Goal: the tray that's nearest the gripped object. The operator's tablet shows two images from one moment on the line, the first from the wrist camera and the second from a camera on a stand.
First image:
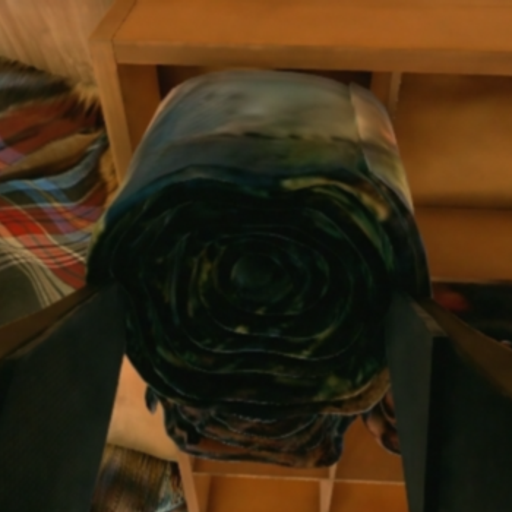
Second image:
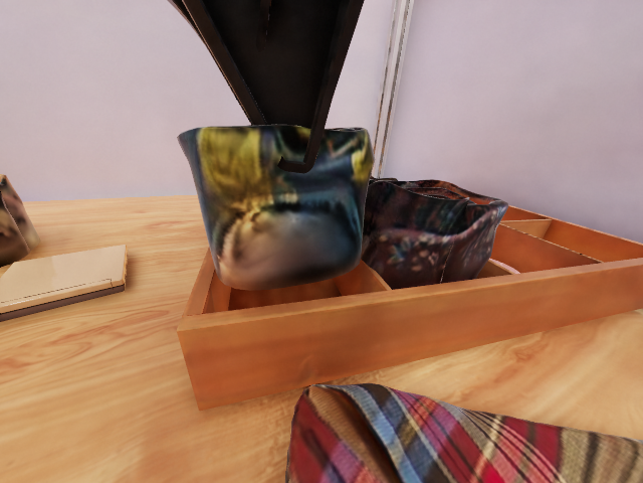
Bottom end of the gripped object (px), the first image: [272, 188]
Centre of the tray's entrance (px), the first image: [255, 182]
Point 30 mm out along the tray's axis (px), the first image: [248, 240]
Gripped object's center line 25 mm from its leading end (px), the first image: [268, 231]
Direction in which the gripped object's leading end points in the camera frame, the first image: [0.04, -0.62, 0.78]
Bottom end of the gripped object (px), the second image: [288, 246]
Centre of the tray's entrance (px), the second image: [291, 257]
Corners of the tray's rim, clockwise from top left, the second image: [224, 233], [335, 228], [388, 291], [201, 315]
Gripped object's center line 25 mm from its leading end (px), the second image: [285, 205]
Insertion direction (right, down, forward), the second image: [-0.06, 0.90, 0.42]
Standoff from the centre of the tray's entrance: 4.4 mm
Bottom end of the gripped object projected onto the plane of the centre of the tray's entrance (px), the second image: [288, 252]
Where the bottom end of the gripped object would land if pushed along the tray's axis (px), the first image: [273, 180]
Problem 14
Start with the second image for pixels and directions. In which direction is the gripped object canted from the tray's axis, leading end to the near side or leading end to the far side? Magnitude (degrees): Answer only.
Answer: Far side, 1°
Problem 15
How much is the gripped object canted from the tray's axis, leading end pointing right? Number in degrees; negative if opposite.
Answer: +4
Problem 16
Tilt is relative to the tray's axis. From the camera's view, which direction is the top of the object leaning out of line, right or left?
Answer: Left
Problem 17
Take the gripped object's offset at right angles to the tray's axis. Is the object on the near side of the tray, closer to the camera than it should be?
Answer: No
